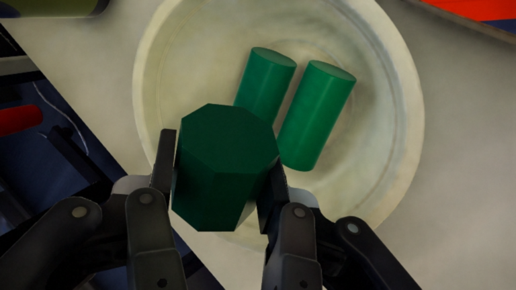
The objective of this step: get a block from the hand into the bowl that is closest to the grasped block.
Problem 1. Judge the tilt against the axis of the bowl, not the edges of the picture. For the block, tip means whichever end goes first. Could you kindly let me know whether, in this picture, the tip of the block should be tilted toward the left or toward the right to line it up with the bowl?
The tip should be tilted toward the left.
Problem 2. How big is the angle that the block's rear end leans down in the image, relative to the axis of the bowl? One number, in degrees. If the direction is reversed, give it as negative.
11
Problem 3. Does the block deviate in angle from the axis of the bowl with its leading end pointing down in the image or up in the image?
Up
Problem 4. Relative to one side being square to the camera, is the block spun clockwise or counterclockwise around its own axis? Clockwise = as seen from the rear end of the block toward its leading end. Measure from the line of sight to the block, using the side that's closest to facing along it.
Counterclockwise
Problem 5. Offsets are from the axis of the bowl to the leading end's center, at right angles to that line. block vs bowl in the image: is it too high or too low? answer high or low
low
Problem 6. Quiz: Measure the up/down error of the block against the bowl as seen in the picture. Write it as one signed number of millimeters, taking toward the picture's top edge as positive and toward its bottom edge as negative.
-5.6 mm
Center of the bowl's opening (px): (254, 126)
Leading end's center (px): (246, 148)
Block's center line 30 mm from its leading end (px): (204, 182)
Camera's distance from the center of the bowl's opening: 17.7 cm
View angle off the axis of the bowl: 29°
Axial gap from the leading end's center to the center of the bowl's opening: 16.8 mm
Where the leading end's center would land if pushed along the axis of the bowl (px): (260, 137)
